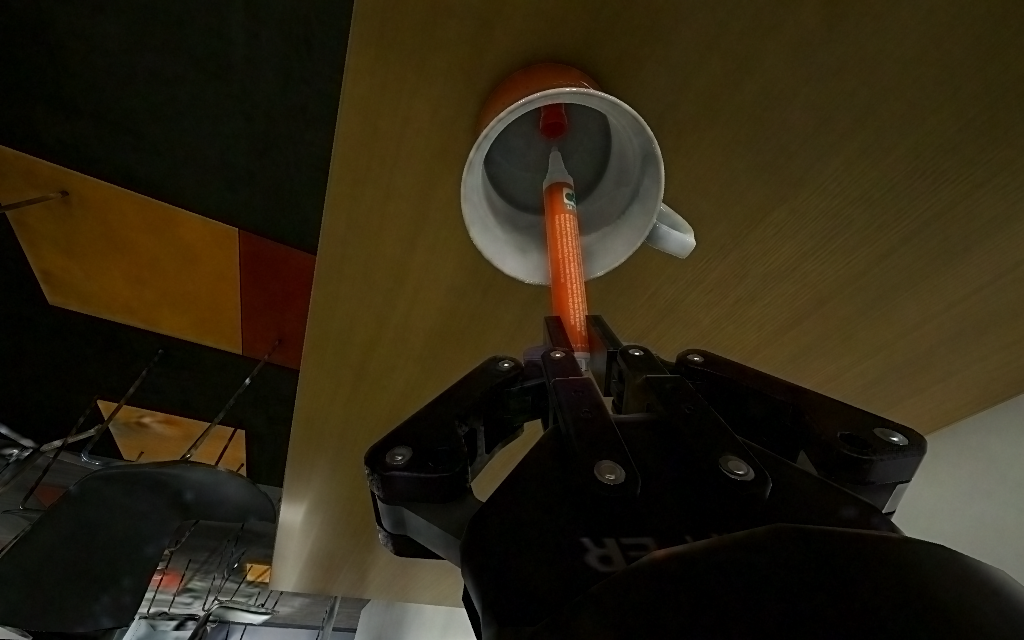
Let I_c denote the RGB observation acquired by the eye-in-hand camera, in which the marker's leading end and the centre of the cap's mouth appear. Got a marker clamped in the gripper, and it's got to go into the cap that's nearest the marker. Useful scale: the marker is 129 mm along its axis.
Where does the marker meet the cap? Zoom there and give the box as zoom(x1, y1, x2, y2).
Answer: zoom(500, 110, 610, 220)
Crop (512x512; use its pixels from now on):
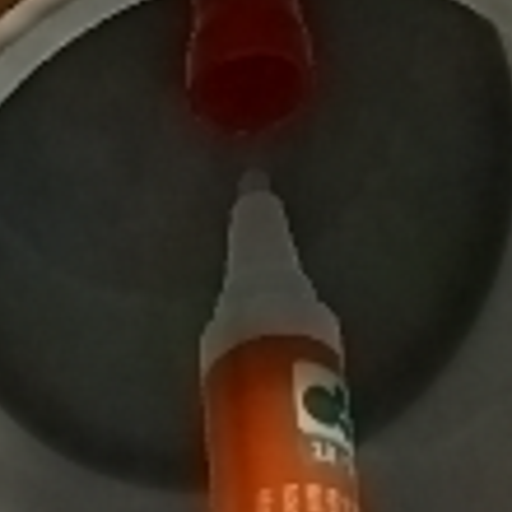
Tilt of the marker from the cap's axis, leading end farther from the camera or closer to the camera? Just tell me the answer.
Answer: Farther
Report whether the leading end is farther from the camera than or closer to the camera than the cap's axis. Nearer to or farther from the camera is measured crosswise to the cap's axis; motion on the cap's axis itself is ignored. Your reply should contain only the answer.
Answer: Farther
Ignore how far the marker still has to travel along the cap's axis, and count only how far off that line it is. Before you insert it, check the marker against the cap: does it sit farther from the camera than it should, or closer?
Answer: Farther
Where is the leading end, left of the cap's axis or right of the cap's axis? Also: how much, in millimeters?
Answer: 0 mm
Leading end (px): [253, 177]
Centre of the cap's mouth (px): [251, 91]
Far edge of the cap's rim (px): [253, 126]
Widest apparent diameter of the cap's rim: 107 px
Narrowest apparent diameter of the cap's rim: 70 px
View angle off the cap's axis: 54°
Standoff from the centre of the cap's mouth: 7 mm
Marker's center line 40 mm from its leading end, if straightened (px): [271, 482]
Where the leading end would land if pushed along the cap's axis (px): [250, 127]
